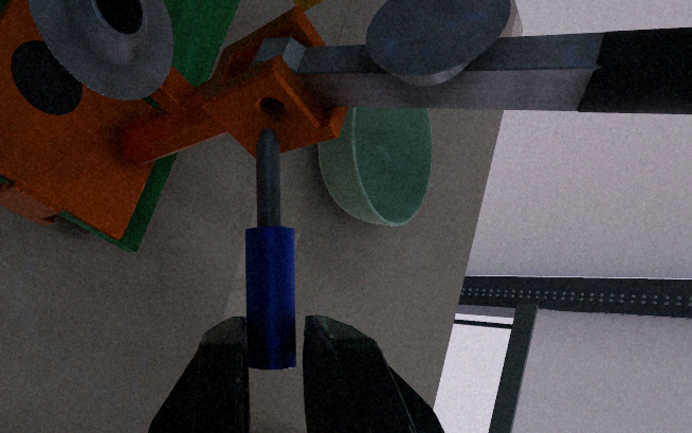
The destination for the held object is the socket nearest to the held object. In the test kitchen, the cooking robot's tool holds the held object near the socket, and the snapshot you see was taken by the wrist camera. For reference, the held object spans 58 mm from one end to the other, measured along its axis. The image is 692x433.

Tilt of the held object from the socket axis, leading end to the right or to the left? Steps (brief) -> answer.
Leading end at [267, 130]
50 mm back along its center line: [270, 332]
If it were straight, that would be at [195, 318]
The difference has a component of 78.6 px to the right
At about 4.17 px/mm, that's 78.6 / 4.17 = 18.8 mm
Its back end leans asin(18.8 / 50) = 22° that way, so its leading end points to the left
=> left
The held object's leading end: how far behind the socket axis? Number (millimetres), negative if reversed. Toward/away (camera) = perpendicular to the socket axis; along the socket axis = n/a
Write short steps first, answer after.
Leading end at [267, 130], socket at [271, 109]
Gap along the axis ≈ 3.0 mm
Pushed straight in, it lands at [271, 120]
Its miss has a component of 9.6 px away from the viewer
Scale that way ≈ 2.65 px/mm
Offset = 9.6 / 2.65 = 3.6 mm
=> 3.6
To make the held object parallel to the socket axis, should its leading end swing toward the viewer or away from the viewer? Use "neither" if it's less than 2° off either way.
away
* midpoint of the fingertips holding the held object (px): [268, 322]
